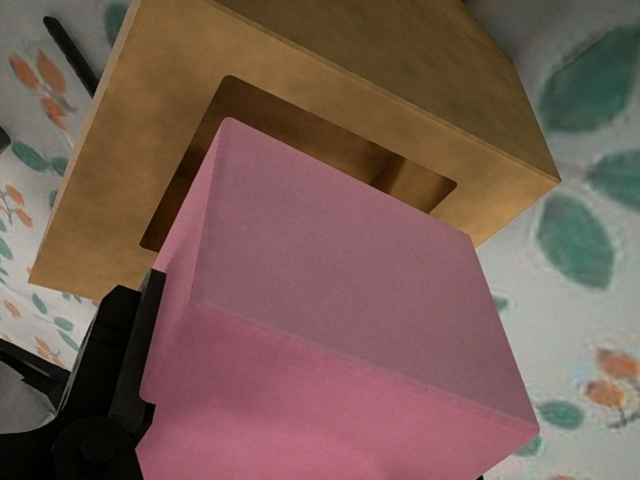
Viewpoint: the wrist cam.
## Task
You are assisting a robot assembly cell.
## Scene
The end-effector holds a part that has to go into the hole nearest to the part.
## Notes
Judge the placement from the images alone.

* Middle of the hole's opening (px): [289, 215]
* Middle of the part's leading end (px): [293, 269]
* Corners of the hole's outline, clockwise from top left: [227, 73], [465, 184], [329, 306], [129, 244]
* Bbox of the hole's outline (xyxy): [129, 73, 465, 306]
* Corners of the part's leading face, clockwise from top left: [228, 112], [477, 235], [338, 376], [124, 302]
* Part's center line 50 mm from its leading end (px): [292, 433]
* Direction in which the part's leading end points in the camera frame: [-0.03, -0.65, 0.76]
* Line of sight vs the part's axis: 43°
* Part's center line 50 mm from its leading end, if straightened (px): [295, 452]
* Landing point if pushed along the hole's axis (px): [293, 214]

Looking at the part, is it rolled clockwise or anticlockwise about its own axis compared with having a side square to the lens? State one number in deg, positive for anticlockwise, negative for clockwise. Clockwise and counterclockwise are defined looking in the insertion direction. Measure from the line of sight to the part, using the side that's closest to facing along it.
-29

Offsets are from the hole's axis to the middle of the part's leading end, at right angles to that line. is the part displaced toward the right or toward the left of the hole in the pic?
toward the right

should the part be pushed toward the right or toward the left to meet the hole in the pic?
toward the left

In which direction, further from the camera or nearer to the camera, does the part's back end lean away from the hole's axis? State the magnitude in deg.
Nearer, 10°

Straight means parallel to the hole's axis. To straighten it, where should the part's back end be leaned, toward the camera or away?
It should be leaned away from the camera.

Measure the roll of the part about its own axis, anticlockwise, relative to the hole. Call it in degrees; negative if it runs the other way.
1

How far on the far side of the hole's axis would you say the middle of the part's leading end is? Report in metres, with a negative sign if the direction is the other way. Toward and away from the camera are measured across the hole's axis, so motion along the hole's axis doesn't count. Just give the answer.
-0.0003
